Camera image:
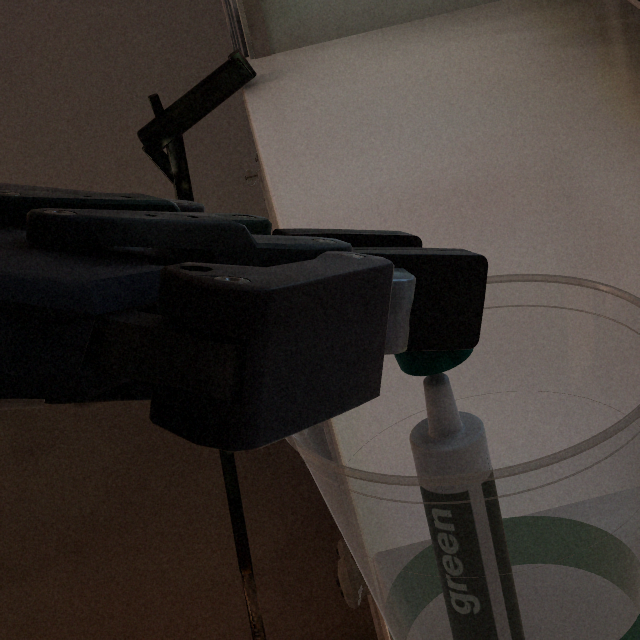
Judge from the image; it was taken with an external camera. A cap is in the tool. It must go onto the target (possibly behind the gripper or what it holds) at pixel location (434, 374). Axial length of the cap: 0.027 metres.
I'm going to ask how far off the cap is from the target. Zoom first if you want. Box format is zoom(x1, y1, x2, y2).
zoom(360, 290, 490, 420)
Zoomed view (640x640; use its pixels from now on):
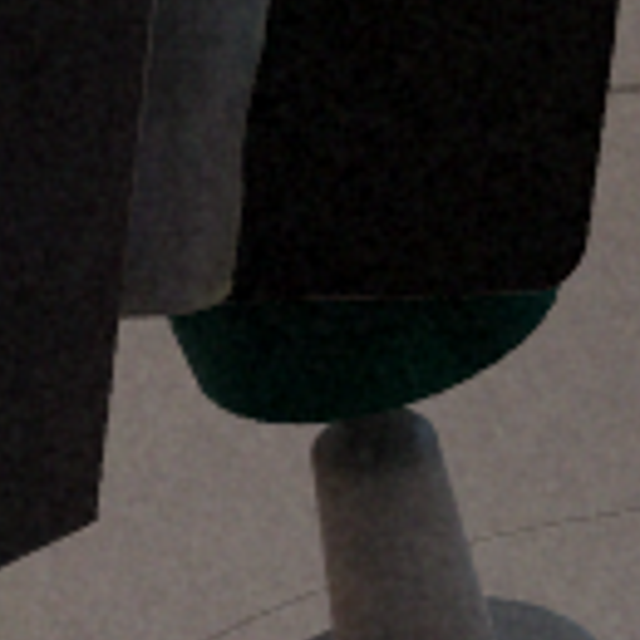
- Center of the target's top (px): (367, 414)
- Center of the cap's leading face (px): (380, 328)
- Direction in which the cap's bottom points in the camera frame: [0.36, 0.81, 0.46]
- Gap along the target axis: 3.6 mm
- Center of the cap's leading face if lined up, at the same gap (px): (354, 348)
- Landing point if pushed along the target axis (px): (393, 394)
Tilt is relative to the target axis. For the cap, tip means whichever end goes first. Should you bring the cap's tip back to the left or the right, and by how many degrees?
The left, 9°
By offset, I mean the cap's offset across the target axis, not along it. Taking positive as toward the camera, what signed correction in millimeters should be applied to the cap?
+1.4 mm
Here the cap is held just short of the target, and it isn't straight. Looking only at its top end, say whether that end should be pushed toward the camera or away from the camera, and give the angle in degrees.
Away from the camera, 2°
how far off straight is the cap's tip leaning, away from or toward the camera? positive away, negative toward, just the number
+2°
